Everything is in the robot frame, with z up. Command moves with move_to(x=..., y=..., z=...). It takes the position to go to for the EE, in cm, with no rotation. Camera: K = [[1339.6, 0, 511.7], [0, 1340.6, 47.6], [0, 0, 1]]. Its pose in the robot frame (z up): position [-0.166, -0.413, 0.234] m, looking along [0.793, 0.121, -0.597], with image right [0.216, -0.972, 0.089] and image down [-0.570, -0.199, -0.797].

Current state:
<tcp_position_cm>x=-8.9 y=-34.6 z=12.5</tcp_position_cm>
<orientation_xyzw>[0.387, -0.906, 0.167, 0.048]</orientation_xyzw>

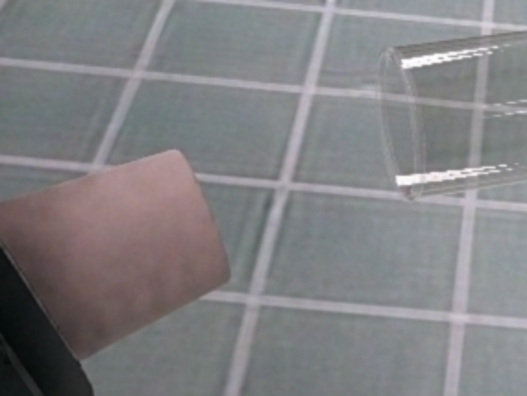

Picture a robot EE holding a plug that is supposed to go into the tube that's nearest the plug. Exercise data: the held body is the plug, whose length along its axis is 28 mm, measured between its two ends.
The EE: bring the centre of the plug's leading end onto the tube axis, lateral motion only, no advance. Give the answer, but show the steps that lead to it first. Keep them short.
Now at x=-8.9 y=-34.6 z=12.5
Move by x=1.3 y=0.8 z=-0.4
x: -8.9 + 1.3 = -7.6
y: -34.6 + 0.8 = -33.8
z: 12.5 - 0.4 = 12.1
So: move_to(x=-7.6, y=-33.8, z=12.1)
